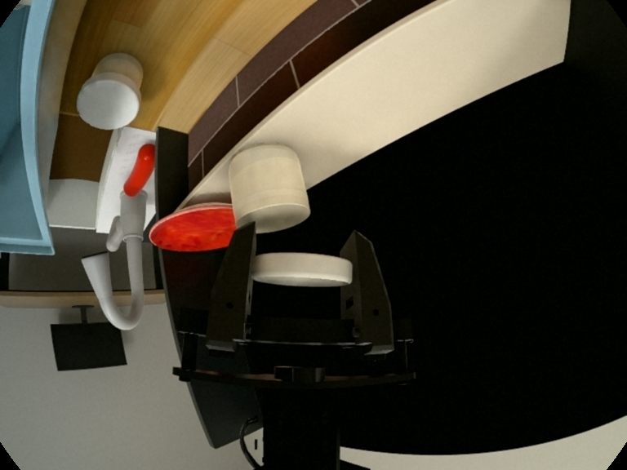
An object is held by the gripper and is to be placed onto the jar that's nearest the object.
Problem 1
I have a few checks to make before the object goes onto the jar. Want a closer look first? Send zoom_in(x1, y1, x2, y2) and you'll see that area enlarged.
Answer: zoom_in(220, 100, 430, 310)
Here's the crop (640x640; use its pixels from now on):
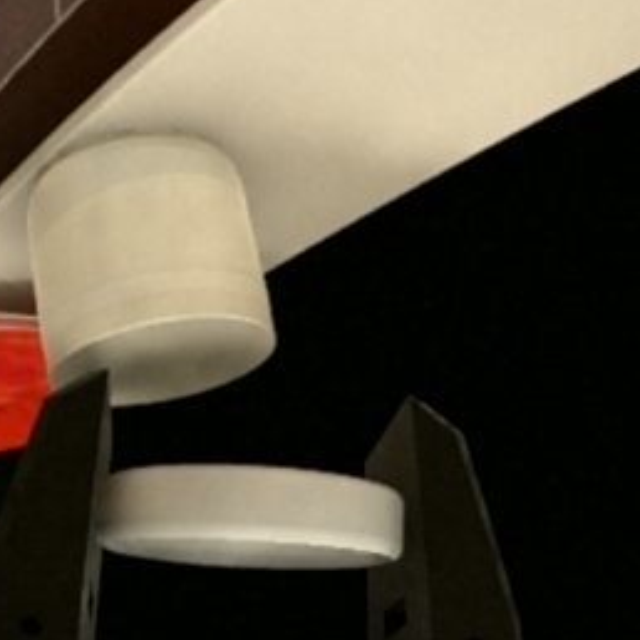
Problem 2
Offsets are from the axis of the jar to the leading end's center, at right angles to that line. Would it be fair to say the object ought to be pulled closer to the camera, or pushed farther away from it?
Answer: pushed
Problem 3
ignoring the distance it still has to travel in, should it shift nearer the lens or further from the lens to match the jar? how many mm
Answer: further from the lens, 11 mm
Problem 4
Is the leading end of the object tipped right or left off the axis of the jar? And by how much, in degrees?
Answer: 15.1° right
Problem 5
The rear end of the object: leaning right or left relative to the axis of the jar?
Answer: Left
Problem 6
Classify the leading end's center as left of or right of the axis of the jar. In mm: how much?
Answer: 9 mm right
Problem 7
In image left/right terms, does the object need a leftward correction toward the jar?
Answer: Yes
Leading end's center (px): (249, 496)
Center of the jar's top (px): (163, 366)
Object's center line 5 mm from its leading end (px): (248, 530)
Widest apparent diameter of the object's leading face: 305 px
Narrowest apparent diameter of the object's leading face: 52 px
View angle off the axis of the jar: 70.7°
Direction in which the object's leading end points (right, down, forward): [0.04, -0.96, 0.27]
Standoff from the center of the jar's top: 26 mm
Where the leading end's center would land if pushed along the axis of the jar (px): (214, 332)
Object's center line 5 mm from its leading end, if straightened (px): (257, 529)
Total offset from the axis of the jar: 14 mm
